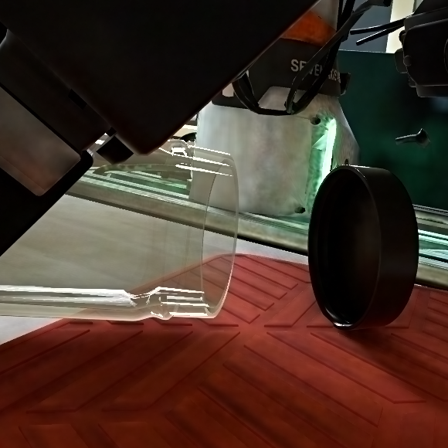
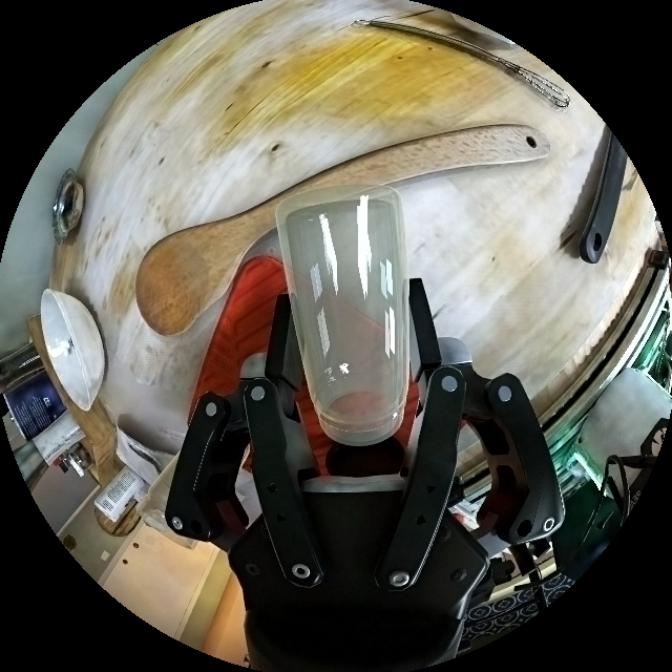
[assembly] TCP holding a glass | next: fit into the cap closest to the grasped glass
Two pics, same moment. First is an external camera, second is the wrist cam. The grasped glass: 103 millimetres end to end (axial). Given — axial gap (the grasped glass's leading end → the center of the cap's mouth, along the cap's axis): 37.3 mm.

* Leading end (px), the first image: (217, 236)
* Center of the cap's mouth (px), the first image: (338, 249)
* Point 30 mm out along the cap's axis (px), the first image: (243, 249)
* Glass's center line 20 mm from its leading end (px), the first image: (137, 226)
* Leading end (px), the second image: (361, 413)
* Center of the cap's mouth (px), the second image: (365, 456)
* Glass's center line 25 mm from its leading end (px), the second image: (357, 375)
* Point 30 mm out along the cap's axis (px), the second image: (361, 420)
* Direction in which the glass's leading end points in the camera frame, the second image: [0.12, 0.90, 0.41]
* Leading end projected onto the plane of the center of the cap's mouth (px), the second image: (366, 460)
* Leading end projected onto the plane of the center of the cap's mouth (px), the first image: (339, 237)
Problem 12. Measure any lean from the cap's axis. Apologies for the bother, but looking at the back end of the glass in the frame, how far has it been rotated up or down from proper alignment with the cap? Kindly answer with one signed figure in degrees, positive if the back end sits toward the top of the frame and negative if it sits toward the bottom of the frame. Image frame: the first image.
+6.8°
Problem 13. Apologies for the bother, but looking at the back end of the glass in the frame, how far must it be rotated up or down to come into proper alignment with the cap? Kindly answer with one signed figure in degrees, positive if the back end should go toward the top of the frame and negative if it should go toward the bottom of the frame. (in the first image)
-6.8°
